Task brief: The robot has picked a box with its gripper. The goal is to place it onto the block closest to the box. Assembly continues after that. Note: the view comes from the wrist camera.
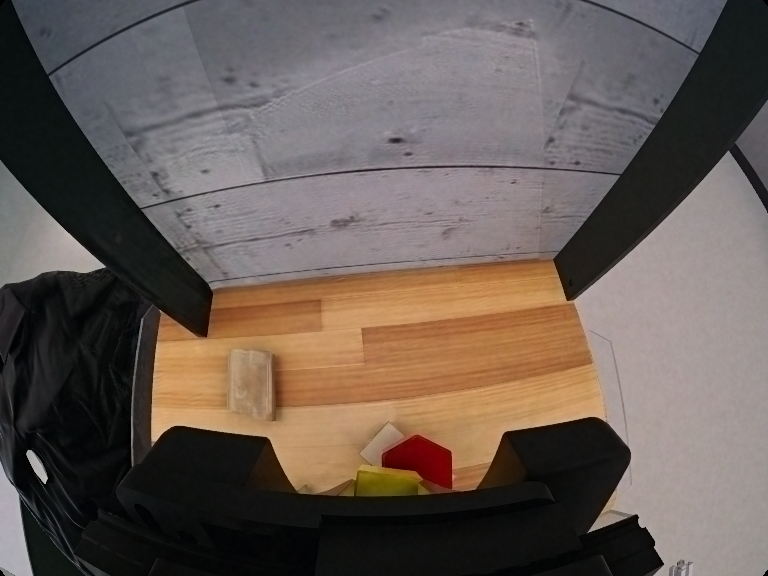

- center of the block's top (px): x=417, y=472
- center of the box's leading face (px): x=385, y=494
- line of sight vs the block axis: 10 deg
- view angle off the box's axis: 11 deg
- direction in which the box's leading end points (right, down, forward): [0.00, 0.43, 0.90]
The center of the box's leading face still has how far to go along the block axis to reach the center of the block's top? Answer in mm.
Can't tell exactly from nearly end-on: probably 0 to 12 mm. A look from the side would settle it.
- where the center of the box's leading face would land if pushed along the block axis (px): x=385, y=493
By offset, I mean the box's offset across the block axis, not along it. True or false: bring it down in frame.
False
